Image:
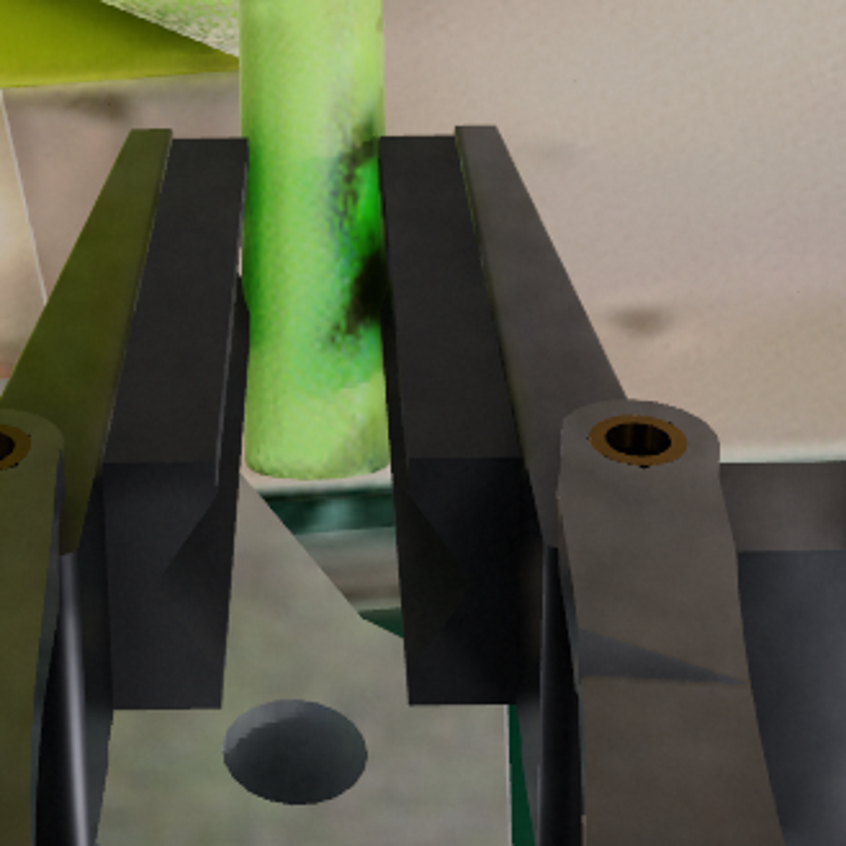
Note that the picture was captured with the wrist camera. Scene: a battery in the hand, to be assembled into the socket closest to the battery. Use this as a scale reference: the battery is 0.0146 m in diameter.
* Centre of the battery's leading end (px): (318,467)
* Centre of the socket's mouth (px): (295,750)
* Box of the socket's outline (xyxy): [222, 699, 366, 804]
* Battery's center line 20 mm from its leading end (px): (315,264)
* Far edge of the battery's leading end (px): (321,453)
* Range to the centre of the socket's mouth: 20.9 cm
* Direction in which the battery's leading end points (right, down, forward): [0.02, 1.00, -0.09]
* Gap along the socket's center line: 34 mm
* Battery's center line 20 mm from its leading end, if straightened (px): (331,287)
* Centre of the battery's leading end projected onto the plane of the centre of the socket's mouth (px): (297,748)
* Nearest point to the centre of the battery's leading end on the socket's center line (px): (315,468)
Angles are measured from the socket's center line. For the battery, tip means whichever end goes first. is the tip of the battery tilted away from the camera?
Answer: no
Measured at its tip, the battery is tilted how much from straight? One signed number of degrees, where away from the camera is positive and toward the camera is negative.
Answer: -23°
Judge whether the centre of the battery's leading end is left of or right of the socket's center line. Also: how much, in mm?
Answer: 0 mm
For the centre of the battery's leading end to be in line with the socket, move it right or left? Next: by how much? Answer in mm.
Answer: 0 mm
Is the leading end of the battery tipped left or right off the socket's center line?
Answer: Right
